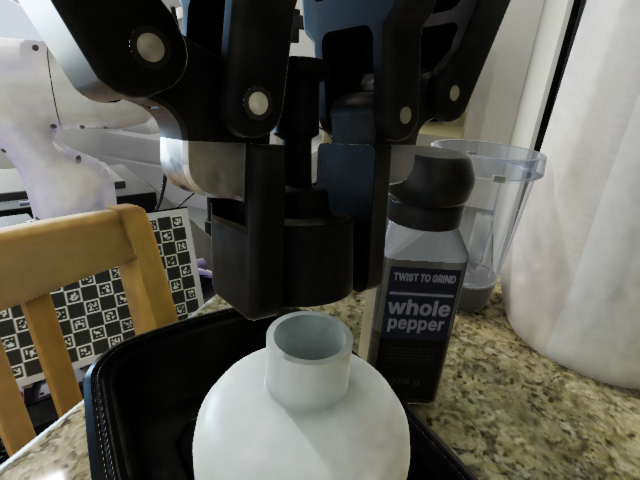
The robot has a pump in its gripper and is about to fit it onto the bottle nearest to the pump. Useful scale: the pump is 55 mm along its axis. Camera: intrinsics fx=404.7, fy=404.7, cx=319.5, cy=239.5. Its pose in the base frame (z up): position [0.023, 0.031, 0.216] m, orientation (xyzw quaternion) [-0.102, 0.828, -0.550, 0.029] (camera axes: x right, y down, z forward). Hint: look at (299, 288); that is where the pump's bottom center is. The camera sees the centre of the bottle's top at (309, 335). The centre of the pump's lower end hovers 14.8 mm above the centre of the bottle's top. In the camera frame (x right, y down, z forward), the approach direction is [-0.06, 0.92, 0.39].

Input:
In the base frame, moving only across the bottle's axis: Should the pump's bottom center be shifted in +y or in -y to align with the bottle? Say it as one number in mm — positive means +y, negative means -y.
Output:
-1
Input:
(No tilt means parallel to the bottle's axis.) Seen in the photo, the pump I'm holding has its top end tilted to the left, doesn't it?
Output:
Yes
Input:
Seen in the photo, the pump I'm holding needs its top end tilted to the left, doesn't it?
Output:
No
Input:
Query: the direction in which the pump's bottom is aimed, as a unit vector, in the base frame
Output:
[-0.10, 0.17, -0.98]
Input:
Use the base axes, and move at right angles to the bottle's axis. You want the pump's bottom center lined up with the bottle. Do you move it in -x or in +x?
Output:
-x
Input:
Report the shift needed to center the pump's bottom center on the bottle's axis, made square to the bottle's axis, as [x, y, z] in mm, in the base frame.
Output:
[-3.4, -1.1, 0.0]
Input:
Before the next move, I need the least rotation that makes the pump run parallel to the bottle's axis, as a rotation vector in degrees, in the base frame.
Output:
[-10, -6, 0]
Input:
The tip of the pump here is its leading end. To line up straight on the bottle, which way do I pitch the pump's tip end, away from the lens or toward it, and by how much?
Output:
Away from the lens, 11°
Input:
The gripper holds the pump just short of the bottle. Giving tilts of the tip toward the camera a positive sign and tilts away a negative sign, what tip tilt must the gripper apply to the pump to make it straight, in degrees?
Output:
-11°
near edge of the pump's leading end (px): (296, 308)
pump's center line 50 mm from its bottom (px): (296, 86)
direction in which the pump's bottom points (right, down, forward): [0.00, 0.98, 0.21]
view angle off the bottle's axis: 54°
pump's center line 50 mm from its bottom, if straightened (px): (309, 83)
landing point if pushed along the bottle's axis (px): (297, 335)
